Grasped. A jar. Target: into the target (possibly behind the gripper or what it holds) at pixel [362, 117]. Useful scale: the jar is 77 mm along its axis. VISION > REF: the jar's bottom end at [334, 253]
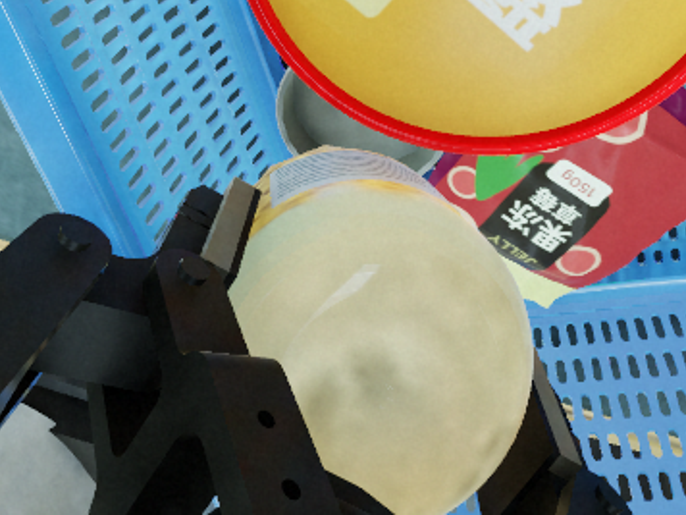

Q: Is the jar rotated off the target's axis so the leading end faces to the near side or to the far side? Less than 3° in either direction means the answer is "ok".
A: Far side
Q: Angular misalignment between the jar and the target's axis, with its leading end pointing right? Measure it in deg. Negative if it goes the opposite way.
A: -10
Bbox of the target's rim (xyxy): [282, 42, 446, 186]
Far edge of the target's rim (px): [348, 184]
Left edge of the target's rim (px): [282, 100]
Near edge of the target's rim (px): [378, 44]
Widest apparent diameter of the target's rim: 165 px
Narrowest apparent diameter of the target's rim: 142 px
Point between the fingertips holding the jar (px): [363, 294]
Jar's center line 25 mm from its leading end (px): [344, 286]
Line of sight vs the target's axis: 30°
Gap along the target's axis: 78.9 mm
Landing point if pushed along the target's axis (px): [363, 117]
